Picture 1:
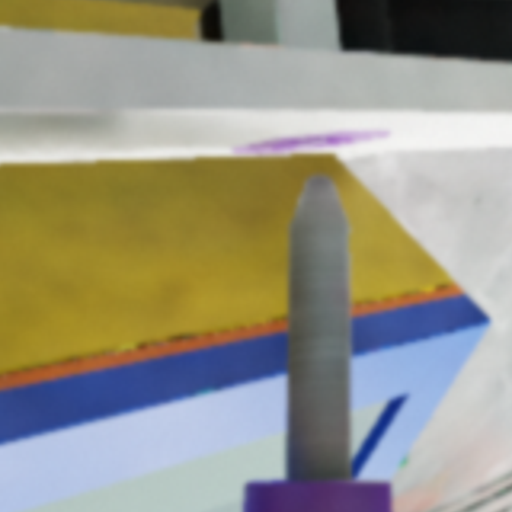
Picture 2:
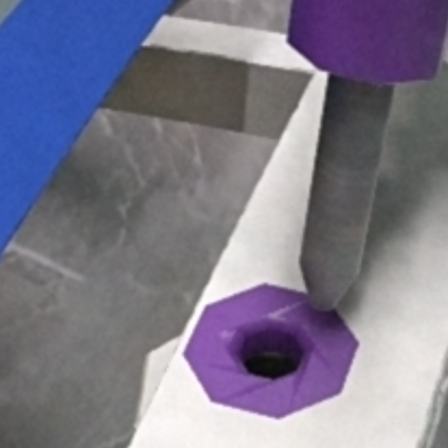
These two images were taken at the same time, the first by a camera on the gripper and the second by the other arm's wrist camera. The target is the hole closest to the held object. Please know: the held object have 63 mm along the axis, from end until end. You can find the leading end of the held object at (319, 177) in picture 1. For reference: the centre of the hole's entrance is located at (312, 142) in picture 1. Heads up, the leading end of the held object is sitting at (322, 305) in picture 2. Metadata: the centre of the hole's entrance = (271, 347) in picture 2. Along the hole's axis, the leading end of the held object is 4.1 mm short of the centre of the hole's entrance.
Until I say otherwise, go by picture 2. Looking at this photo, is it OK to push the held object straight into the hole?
Not yet. Swing the held object's tail end 6° left and 11° towards the camera, pivoting on its leading end. Move the held object 5.1 mm left and 2.4 mm towards the camera. Then guide it straight in.
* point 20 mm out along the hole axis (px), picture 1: (334, 335)
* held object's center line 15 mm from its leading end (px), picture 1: (319, 330)
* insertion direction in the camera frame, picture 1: [-0.12, -0.98, 0.17]
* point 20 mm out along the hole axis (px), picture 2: (269, 205)
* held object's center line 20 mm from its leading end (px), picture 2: (352, 132)
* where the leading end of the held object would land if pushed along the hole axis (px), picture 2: (320, 331)
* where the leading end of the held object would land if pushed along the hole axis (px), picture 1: (315, 136)
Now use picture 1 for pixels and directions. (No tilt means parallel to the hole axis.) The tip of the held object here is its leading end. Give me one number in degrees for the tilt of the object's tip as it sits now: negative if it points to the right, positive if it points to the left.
-7°
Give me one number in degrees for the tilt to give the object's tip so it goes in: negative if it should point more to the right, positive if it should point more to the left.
+7°
